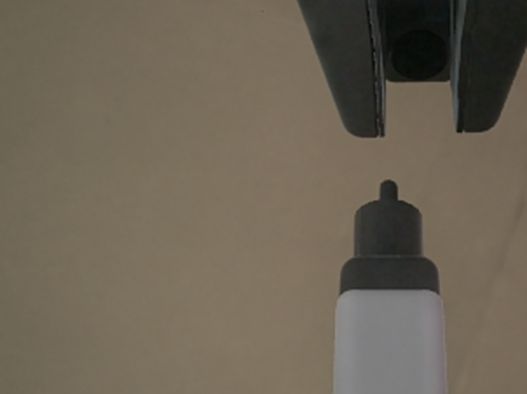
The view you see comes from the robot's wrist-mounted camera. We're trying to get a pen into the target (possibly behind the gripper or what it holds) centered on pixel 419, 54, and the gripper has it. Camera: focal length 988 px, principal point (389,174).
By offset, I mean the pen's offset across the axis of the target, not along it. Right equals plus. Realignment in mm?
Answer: 4.7 mm
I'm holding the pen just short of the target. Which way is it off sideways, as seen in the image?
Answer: Left.
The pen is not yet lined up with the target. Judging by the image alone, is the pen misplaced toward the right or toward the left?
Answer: Toward the left
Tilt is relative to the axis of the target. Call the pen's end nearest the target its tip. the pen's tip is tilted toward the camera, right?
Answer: no
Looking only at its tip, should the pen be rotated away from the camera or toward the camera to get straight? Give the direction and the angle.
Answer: Toward the camera, 7°
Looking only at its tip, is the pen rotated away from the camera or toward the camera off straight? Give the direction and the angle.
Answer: Away from the camera, 7°
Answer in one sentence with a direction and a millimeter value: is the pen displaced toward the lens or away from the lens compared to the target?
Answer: It is displaced 3.5 mm away from the lens.
